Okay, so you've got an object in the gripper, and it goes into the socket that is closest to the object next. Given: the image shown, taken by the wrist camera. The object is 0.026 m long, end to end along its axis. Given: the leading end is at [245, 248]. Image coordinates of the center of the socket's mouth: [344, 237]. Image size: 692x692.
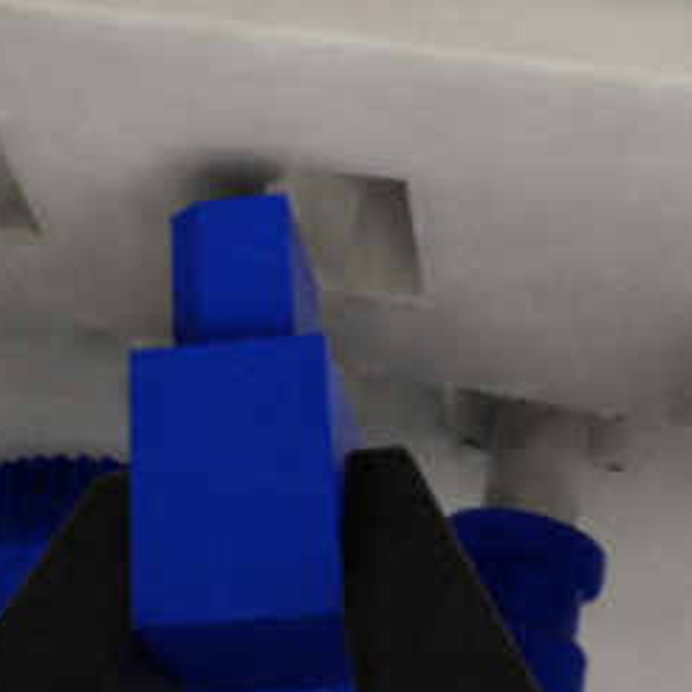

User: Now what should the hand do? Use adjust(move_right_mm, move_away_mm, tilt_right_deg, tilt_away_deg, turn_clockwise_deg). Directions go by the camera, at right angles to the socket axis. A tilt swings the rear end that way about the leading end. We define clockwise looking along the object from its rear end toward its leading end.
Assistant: adjust(6.5, 4.3, -16, -2, 0)
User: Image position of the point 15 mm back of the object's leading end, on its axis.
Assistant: [255, 469]
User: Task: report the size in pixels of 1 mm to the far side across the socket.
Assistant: 6.2
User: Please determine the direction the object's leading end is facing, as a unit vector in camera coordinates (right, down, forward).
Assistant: [-0.03, -0.83, 0.56]
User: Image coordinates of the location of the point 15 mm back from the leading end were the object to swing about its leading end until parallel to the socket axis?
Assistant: [191, 460]
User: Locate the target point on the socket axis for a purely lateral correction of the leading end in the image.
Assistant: [331, 296]
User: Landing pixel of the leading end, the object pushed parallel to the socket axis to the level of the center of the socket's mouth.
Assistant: [260, 188]
